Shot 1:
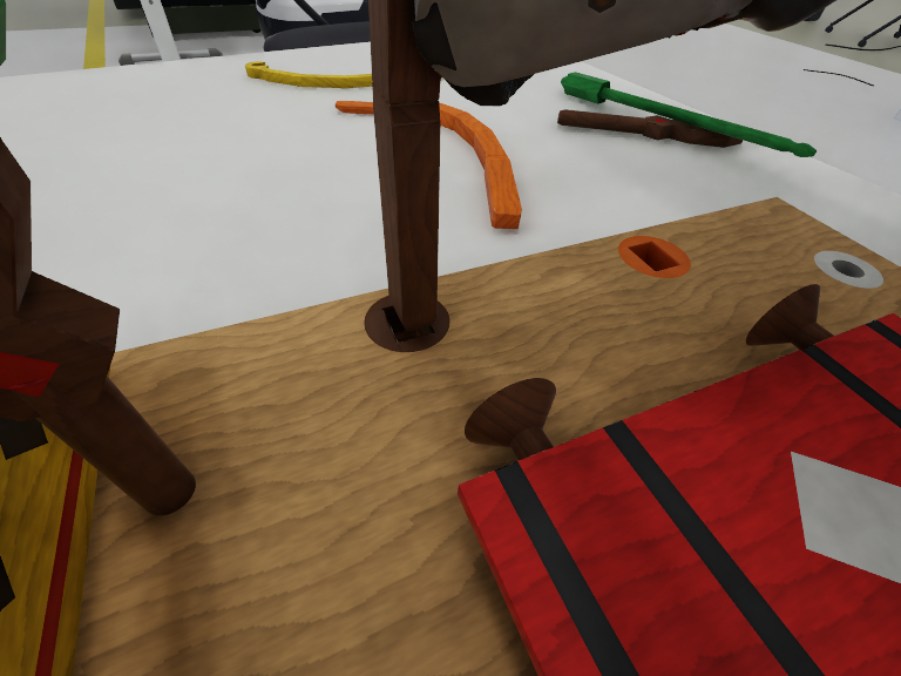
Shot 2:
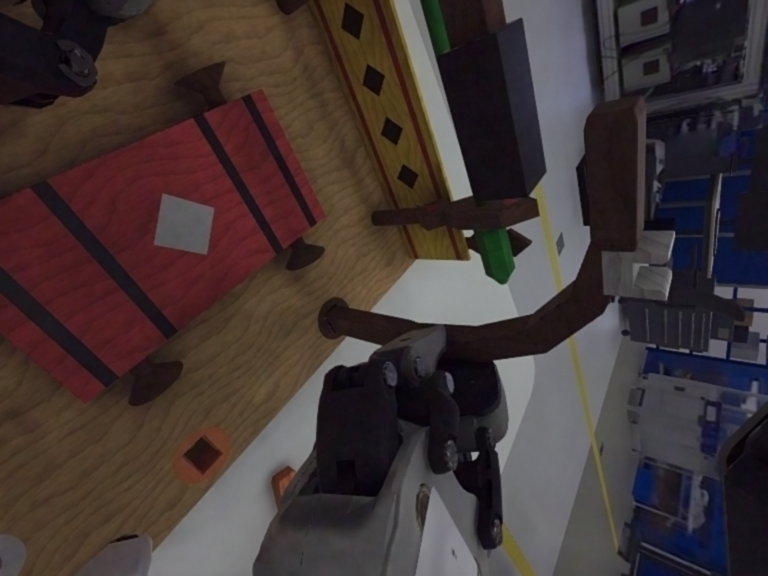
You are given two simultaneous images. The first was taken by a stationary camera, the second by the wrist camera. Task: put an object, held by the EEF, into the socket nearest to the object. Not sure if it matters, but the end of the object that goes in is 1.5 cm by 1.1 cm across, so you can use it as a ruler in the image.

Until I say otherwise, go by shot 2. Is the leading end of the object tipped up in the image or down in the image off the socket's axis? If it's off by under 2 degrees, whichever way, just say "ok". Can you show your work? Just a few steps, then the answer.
Leading end at (334, 318)
50 mm back along its center line: (394, 332)
If it were straight, that would be at (393, 330)
The difference has a component of 2.1 px down in the image
At about 1.8 px/mm, that's 2.1 / 1.8 = 1.2 mm
Its rear end leans asin(1.2 / 50) = 1° that way, so its leading end points up in the image
Answer: ok

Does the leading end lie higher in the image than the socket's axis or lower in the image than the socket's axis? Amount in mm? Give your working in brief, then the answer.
Leading end at (334, 318), socket at (334, 318)
Gap along the axis ≈ 2.3 mm
Pushed straight in, it lands at (332, 318)
Its miss has a component of 0.5 px down in the image
Scale that way ≈ 1.54 px/mm
Offset = 0.5 / 1.54 = 0.3 mm
Answer: lower, 0.3 mm

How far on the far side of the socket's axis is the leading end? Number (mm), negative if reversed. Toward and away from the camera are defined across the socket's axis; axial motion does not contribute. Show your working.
Shot 2: leading end at (334, 318), socket at (334, 318)
Shot 1: leading end at (412, 316), socket at (407, 320)
Let g be the gap along the axis, d the offset away from shot 2's camera, and s the offset downward in shot 2
s ≈ 0.4 mm
In shot 2 it looks 0.1 mm out along the axis: 0.66 g + 0.75 d = 0.1
In shot 1 it looks 1.8 mm across the axis (right is positive): -0.85 d + 0.53 s = 1.8
Solving: g = 2.3 mm, d = -1.9 mm
Answer: -1.9

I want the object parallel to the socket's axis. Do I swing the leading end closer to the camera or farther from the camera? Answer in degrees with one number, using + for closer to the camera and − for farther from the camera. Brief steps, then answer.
If it were straight, the object would be seen about 42° from end-on
It's seen about 43° from end-on
Its rear end leans 43 - 42 = 1° farther from the camera, so its leading end points closer to the camera
Answer: -1
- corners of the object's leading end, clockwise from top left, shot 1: (392, 307), (419, 300), (434, 326), (405, 334)
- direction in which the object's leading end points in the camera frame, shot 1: [-0.04, 0.70, 0.71]
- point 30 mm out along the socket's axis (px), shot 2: (367, 324)
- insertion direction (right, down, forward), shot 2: [-0.74, -0.07, 0.67]
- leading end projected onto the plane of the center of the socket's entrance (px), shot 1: (412, 321)
